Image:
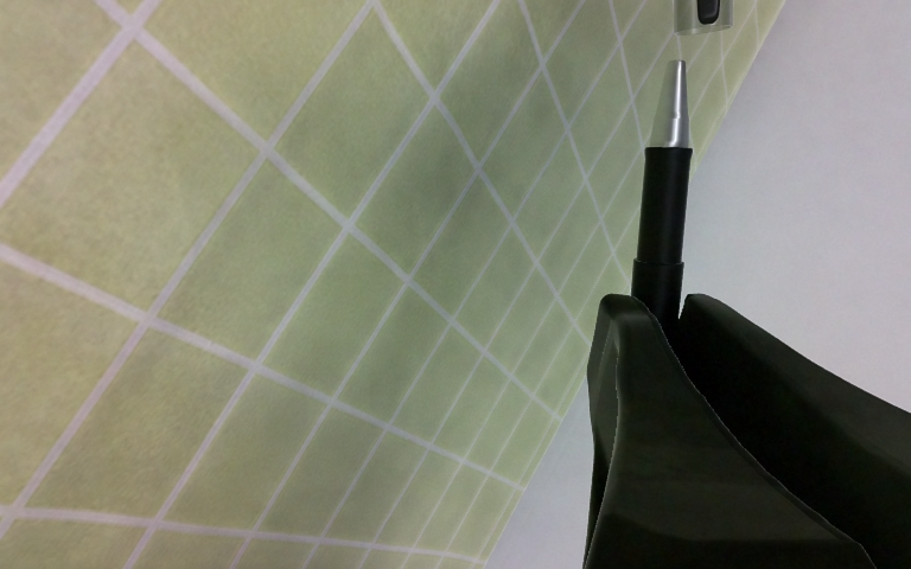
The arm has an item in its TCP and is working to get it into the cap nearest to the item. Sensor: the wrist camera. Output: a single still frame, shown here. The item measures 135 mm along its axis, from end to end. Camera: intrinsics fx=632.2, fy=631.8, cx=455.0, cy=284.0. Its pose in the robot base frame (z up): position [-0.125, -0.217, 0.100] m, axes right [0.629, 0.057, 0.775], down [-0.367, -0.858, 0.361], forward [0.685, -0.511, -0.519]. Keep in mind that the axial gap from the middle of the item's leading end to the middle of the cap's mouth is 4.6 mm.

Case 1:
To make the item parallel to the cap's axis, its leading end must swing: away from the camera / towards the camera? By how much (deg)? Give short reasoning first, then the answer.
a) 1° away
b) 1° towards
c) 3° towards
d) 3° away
Leading end at (676,60)
30 mm back along its center line: (661,226)
If it were straight, that would be at (677,225)
The difference has a component of 1.5 px towards the camera
At about 0.83 px/mm, that's 1.5 / 0.83 = 1.8 mm
Its tail end leans asin(1.8 / 30) = 3° that way, so its leading end points away from the camera
So: c
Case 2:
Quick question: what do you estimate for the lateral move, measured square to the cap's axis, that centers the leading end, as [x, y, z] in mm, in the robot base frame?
[1.5, 1.1, 4.1]
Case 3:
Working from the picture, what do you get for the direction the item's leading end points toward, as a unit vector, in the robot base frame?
[0.24, 0.94, -0.23]
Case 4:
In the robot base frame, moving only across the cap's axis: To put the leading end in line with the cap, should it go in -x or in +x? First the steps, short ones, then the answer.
Move right ≈ 4.5 mm, along [0.35, 0.23, 0.91]
Move away from the camera ≈ -0.1 mm, along [0.92, -0.24, -0.30]
x: 4.5 × 0.35 + -0.1 × 0.92 = 1.5 mm
So: +x
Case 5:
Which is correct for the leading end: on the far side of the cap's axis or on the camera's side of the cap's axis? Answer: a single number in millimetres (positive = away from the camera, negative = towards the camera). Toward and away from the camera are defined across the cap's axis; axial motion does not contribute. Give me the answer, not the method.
0.1
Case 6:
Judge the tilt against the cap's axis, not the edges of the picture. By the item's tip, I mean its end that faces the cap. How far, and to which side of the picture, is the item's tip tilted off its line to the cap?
5° to the right
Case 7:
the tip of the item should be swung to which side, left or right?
left
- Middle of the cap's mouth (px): (703,30)
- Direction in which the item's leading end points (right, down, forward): [0.02, -0.98, -0.20]
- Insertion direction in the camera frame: [-0.08, -0.97, -0.23]
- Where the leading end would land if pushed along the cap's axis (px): (676,34)
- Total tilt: 6°
